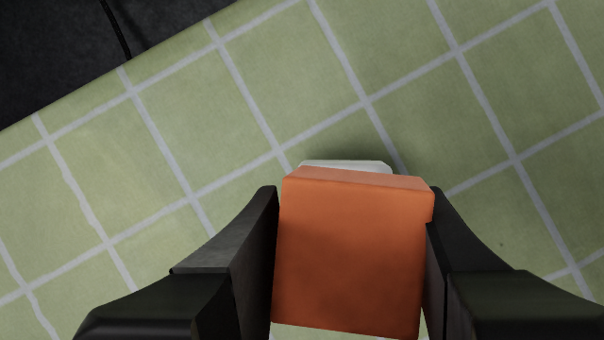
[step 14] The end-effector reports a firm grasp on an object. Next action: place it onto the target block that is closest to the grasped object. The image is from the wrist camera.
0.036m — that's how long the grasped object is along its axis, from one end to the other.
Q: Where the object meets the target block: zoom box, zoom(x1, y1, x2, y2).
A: zoom(260, 140, 460, 340)
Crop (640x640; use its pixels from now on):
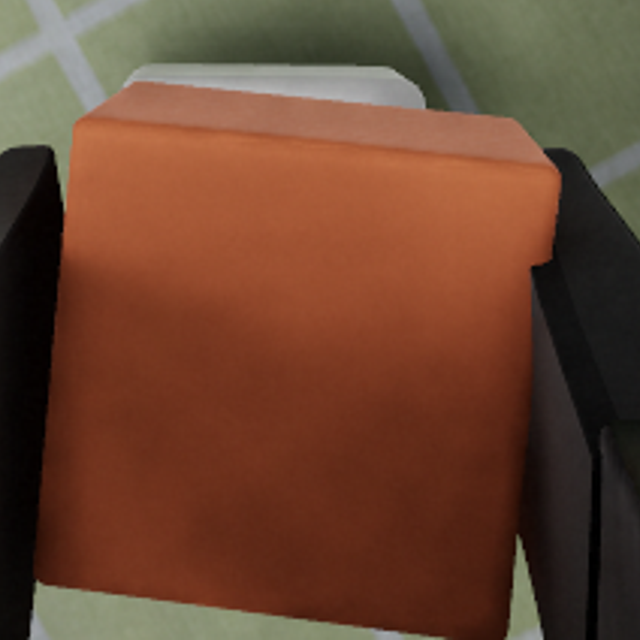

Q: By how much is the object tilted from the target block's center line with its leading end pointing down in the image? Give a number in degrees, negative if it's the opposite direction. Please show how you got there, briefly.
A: Leading end at (304, 289)
30 mm back along its center line: (294, 365)
If it were straight, that would be at (324, 362)
The difference has a component of 4.2 px down in the image
At about 13.2 px/mm, that's 4.2 / 13.2 = 0.3 mm
Its rear end leans asin(0.3 / 30) = 1° that way, so its leading end points up in the image
Answer: -1

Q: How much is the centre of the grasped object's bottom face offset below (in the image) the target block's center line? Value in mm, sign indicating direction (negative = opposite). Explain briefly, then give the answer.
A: Leading end at (304, 289), target block at (270, 228)
Gap along the axis ≈ 32.6 mm
Pushed straight on, it lands at (288, 235)
Its miss has a component of 7.3 px down in the image
Scale that way ≈ 9.15 px/mm
Offset = 7.3 / 9.15 = 0.8 mm
Answer: 0.8

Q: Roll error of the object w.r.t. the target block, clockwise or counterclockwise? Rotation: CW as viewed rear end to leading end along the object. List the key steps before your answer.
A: Across its leading end, its midline runs from (112, 268) to (500, 312)
Matched to the target block, that would run from (111, 283) to (501, 296)
So it's rolled about 5° clockwise
Answer: Clockwise

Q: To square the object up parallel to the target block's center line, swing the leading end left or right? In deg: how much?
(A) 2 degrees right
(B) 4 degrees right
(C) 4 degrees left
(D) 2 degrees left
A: C

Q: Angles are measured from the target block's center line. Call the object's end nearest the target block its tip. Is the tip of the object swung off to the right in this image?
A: Yes.
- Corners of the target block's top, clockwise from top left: (121, 82), (424, 86), (417, 373), (118, 367)
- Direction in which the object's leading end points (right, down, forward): [0.11, -0.09, 0.99]
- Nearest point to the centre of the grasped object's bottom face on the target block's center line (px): (282, 281)
